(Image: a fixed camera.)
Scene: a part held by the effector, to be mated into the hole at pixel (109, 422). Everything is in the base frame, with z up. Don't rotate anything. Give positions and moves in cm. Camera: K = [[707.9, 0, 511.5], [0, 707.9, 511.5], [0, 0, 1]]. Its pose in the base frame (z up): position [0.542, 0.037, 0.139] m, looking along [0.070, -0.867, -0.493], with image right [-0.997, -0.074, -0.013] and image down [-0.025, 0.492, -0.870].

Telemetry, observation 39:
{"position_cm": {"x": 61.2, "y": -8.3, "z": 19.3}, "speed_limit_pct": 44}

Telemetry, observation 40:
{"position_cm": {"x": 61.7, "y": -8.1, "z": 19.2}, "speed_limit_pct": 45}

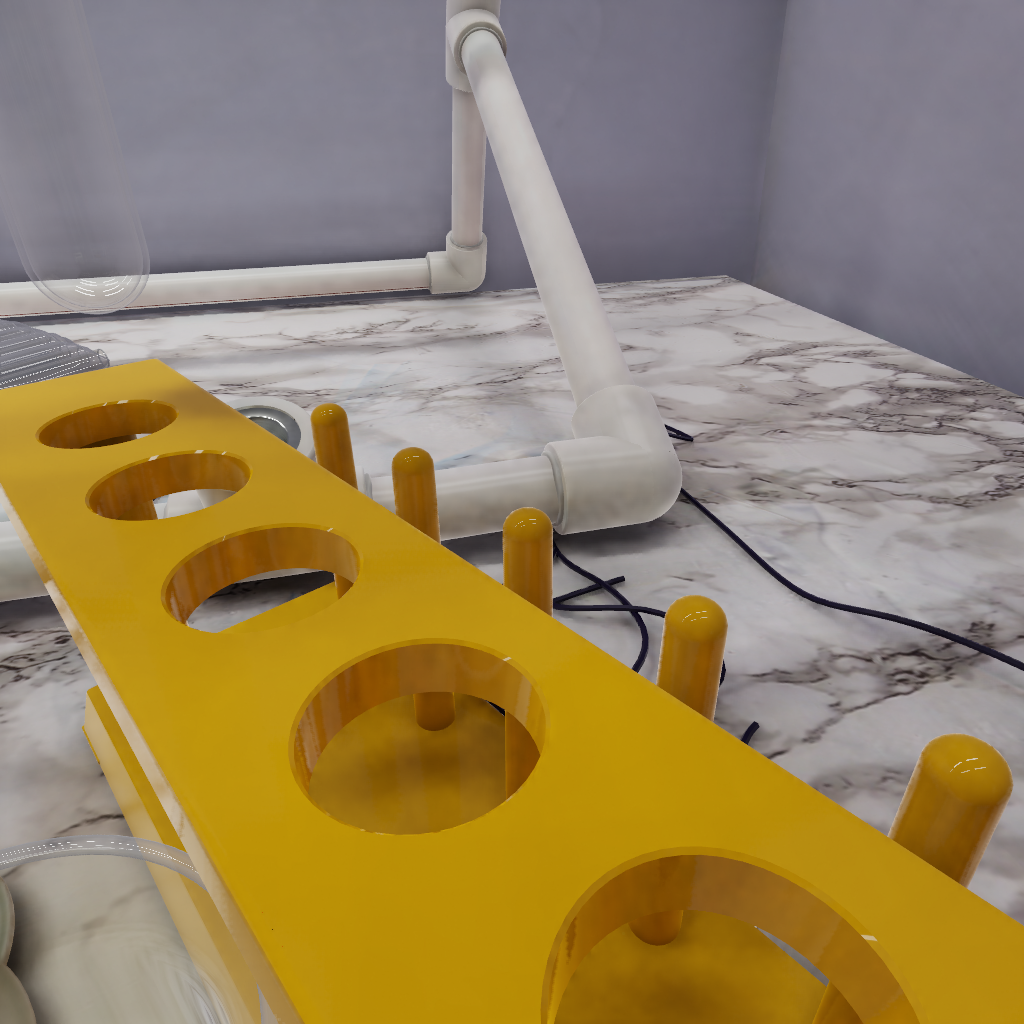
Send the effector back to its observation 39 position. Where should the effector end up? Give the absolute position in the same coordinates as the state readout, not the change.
{"x": 61.2, "y": -8.3, "z": 19.3}

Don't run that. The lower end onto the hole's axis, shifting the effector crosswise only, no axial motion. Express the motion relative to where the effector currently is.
{"x": -0.3, "y": 1.2, "z": 0.0}
